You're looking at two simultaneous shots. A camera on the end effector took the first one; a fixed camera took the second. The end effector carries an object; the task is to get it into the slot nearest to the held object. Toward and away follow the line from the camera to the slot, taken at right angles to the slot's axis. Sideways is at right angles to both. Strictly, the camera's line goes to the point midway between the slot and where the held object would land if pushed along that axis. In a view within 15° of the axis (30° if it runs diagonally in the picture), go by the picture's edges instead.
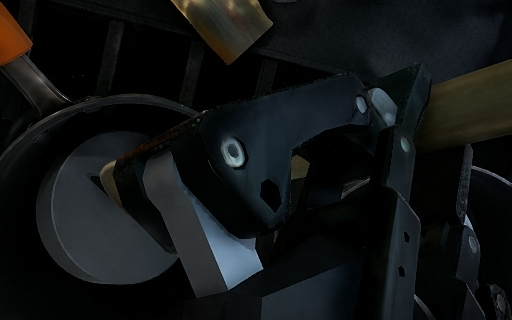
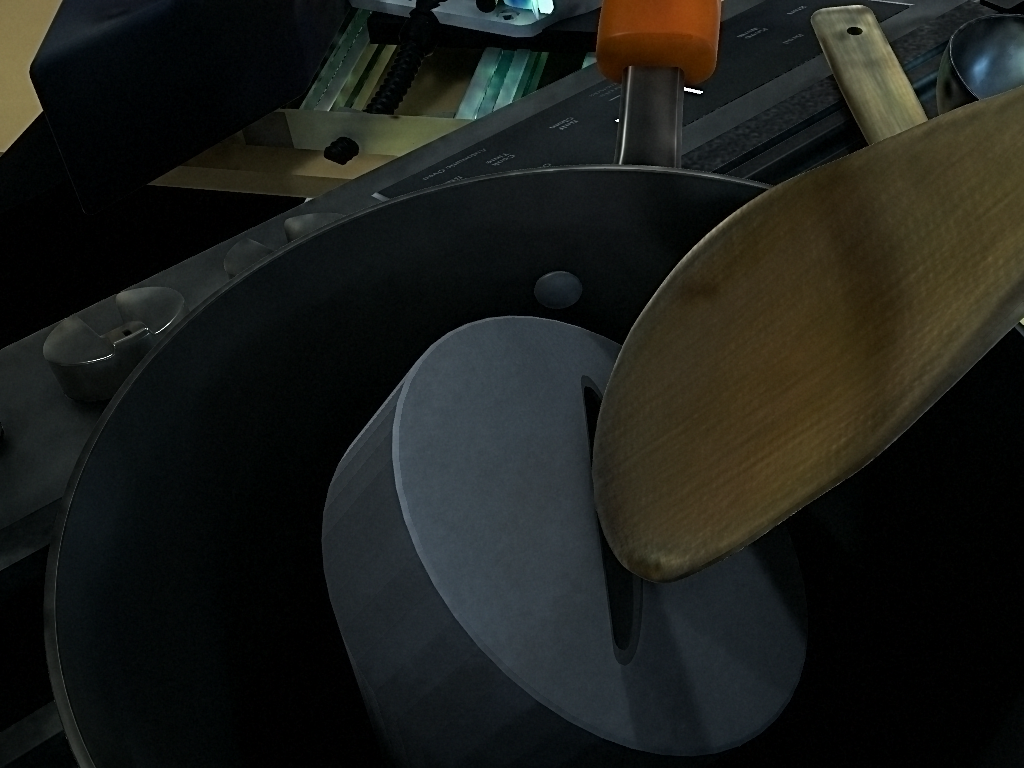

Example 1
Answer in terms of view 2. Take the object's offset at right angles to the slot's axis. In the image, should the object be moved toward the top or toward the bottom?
Bottom
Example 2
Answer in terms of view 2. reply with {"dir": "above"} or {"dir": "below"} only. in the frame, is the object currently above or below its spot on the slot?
{"dir": "above"}
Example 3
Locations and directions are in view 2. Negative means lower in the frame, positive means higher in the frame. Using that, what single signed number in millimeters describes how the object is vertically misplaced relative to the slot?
+4.6 mm
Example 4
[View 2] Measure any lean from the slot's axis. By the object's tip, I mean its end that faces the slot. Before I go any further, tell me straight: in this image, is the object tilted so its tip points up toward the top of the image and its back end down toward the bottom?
Yes
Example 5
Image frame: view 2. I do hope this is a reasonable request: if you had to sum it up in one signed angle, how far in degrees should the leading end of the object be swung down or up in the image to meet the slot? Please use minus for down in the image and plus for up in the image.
-5°
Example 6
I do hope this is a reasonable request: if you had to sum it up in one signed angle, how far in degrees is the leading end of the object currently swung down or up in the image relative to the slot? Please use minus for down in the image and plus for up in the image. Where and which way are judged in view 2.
+5°
